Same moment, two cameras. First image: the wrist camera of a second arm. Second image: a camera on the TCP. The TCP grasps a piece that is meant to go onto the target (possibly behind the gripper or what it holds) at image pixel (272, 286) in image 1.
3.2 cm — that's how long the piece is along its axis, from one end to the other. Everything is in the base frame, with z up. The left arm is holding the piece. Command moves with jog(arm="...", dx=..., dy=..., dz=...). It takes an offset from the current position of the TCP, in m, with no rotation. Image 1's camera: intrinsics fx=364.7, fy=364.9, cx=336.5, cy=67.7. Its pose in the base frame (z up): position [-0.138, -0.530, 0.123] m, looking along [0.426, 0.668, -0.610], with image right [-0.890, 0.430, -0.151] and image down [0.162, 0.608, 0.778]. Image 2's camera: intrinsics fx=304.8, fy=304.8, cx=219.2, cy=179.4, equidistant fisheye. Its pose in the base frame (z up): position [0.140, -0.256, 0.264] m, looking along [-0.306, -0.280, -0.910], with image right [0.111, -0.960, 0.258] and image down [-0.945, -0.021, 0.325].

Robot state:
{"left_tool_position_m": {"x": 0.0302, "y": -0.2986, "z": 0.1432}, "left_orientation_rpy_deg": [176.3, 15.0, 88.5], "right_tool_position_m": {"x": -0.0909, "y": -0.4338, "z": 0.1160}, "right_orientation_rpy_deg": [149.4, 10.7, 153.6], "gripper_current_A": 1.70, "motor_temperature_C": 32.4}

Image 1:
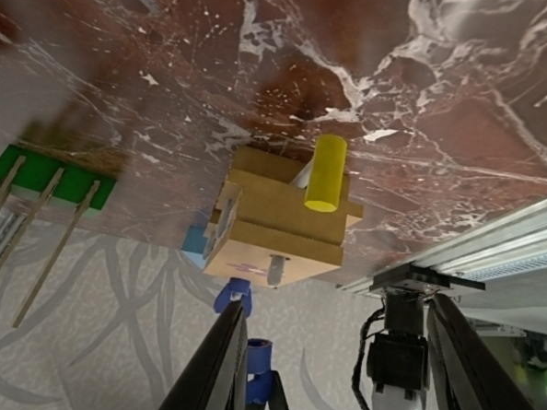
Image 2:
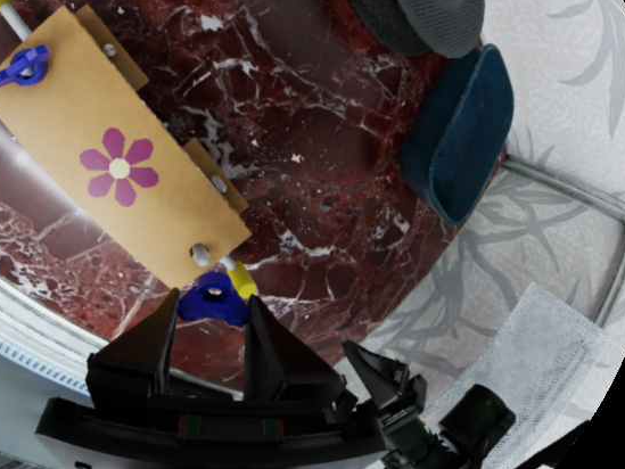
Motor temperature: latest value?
32.4 C
